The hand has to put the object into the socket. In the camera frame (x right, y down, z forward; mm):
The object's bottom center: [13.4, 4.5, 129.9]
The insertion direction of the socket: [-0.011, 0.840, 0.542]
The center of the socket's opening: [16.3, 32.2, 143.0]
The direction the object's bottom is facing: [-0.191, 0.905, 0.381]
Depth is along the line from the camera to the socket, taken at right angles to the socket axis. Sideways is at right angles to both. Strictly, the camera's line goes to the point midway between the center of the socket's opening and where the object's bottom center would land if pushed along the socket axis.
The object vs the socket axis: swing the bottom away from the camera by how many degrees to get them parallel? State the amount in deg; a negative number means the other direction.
11
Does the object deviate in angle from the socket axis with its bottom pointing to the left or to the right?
Left
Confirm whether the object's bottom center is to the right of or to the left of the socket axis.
Left
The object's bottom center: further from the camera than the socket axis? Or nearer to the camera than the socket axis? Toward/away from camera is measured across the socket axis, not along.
Further
